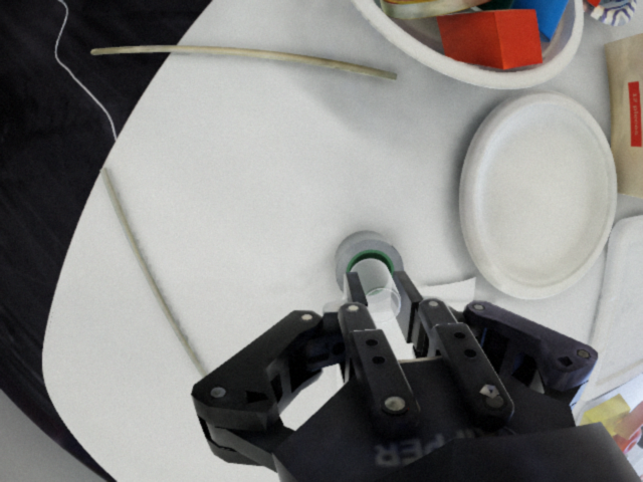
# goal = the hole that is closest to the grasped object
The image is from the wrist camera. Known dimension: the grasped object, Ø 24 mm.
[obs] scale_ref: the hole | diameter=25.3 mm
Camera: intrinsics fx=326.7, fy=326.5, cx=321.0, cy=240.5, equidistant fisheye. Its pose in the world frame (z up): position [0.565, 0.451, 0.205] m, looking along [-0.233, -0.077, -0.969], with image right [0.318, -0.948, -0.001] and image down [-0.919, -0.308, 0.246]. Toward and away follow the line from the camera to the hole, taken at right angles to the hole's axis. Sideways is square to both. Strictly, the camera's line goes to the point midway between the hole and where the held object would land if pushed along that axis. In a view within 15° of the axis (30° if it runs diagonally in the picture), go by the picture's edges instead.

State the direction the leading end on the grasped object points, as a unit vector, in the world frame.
[0.03, 0.04, -1.00]
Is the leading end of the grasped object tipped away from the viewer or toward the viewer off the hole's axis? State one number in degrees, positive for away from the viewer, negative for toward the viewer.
-3.0
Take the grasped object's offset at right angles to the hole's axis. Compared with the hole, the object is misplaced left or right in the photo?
Left
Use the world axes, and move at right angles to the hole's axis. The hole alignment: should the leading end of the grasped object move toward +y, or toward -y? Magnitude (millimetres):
1 mm -y
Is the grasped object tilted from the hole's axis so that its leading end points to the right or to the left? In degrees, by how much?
0.7 degrees left
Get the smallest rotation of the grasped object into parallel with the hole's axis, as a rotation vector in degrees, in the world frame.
[-3, 2, 0]
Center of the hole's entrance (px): (370, 273)
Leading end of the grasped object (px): (369, 278)
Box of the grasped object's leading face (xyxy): [348, 258, 389, 297]
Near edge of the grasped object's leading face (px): (361, 260)
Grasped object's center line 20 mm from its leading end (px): (375, 293)
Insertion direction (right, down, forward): [0.00, -0.25, 0.97]
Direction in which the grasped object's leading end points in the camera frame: [-0.03, -0.29, 0.96]
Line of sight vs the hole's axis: 21.6 degrees
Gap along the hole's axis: 7 mm
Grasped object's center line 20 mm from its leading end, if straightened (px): (374, 292)
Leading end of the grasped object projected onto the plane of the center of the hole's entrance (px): (367, 273)
